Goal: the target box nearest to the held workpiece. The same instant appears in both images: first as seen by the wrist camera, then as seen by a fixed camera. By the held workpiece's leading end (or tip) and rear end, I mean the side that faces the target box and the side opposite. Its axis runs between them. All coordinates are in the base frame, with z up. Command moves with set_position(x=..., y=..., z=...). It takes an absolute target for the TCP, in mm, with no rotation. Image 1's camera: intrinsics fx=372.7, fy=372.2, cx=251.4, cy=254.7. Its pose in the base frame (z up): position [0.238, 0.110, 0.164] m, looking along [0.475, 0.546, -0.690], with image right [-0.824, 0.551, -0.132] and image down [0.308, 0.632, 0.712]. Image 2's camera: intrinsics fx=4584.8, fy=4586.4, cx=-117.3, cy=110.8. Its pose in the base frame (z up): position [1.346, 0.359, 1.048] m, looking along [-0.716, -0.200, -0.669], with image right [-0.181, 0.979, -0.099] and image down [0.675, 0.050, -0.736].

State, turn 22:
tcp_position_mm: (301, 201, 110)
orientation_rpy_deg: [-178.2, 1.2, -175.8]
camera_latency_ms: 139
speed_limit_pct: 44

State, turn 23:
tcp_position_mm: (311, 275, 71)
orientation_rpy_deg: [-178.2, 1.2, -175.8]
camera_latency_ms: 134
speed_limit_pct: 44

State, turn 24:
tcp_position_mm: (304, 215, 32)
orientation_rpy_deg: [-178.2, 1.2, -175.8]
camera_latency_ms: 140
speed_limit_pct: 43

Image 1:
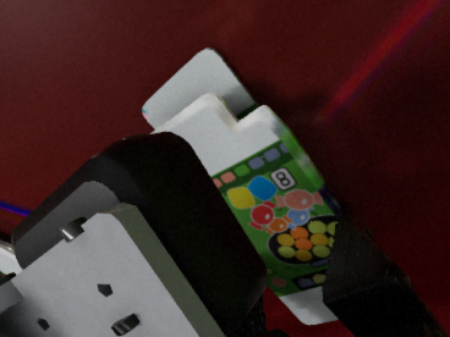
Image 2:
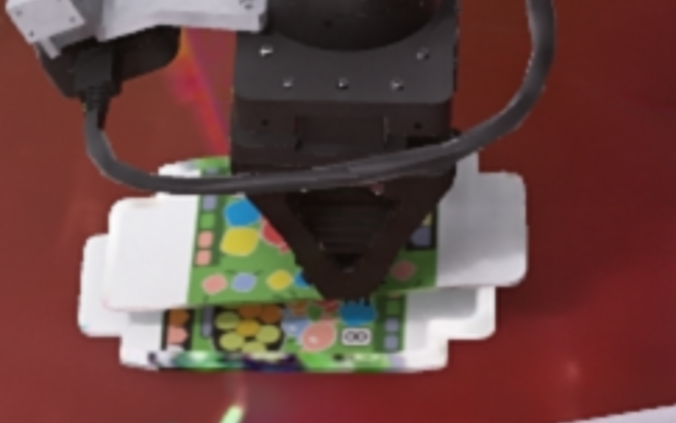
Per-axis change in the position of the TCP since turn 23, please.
(-7, -60, -39)

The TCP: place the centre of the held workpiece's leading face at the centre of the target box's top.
set_position(x=316, y=207, z=11)

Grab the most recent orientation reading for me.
[-178.2, 1.2, -175.8]

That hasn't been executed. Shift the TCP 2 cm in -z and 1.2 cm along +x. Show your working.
Now at (304, 215, 32)
Move by (12, 0, -20)
x: 304 + 12 = 316
y: 215 + 0 = 215
z: 32 - 20 = 12
=> set_position(x=316, y=215, z=12)
